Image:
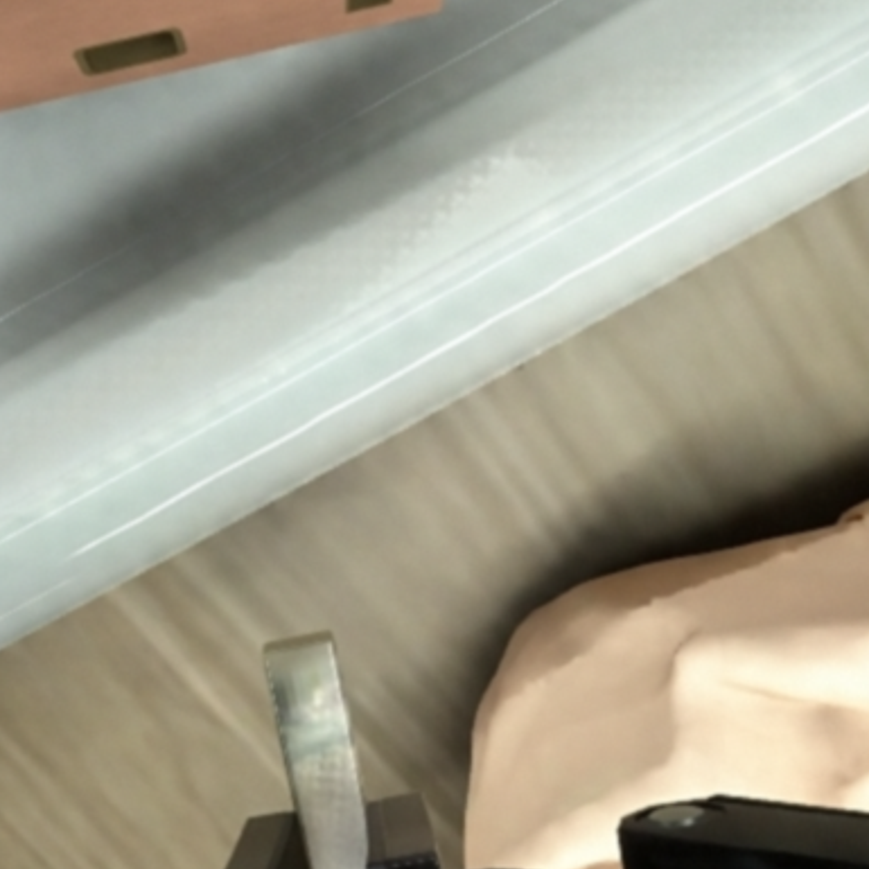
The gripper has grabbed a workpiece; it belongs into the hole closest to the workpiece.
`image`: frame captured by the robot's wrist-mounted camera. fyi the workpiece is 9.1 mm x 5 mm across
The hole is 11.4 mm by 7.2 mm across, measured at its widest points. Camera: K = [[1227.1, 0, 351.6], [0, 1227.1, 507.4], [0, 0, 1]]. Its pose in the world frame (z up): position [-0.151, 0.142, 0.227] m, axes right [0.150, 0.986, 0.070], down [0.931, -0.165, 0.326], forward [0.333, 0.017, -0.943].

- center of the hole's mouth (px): [131, 52]
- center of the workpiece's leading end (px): [297, 639]
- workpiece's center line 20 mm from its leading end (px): [327, 790]
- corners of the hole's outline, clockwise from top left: [80, 51], [171, 30], [179, 53], [92, 73]
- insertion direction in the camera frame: [-0.23, -0.97, 0.03]
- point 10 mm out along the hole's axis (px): [149, 129]
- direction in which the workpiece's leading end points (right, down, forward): [-0.19, -0.97, -0.15]
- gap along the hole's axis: 76 mm
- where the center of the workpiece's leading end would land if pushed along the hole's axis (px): [160, 52]

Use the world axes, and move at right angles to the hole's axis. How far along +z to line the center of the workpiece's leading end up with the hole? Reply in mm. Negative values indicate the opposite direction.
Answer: 2

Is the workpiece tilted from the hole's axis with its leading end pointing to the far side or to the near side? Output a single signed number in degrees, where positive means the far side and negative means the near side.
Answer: -10

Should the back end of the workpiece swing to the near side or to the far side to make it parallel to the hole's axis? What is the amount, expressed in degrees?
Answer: 10 degrees to the near side

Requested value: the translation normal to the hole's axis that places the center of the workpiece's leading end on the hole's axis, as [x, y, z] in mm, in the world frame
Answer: [-0.5, -3.5, 2.0]

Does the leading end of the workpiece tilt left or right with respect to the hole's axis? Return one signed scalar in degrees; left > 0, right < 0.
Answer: -1

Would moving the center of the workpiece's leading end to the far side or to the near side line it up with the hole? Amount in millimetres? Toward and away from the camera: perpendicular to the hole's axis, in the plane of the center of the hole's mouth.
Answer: 2 mm to the near side

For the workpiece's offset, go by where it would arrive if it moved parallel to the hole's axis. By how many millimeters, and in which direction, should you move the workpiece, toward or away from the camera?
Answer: 2 mm toward the camera

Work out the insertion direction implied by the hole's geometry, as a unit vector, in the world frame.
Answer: [-0.93, -0.06, -0.36]
